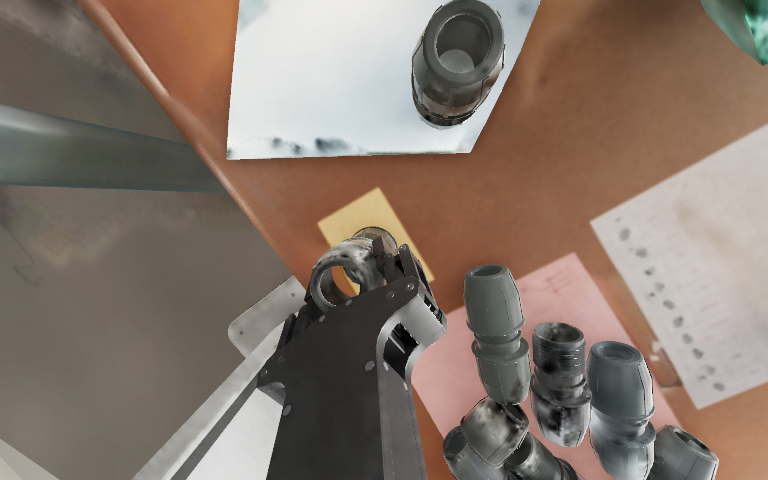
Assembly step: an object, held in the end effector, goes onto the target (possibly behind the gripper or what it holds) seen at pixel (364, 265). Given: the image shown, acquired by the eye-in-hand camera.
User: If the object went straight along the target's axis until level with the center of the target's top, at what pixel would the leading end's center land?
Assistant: (365, 261)
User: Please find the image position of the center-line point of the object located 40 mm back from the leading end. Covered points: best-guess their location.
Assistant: (341, 284)
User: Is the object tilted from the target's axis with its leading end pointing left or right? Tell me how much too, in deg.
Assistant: Right, 2.8°
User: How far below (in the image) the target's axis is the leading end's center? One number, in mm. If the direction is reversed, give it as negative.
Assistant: -3
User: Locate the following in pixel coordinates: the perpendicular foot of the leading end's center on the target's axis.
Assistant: (358, 275)
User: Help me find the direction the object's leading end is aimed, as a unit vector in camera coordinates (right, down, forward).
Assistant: [0.16, -0.10, 0.98]
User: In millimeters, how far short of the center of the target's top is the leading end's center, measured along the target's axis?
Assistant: 24 mm
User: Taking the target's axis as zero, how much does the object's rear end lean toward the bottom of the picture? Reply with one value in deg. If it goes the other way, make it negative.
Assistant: -6.3
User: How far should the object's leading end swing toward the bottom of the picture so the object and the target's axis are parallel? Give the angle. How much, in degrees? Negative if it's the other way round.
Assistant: -6.3
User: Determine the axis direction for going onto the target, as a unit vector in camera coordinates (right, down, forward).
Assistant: [0.11, -0.20, 0.97]
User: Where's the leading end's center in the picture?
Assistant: (359, 270)
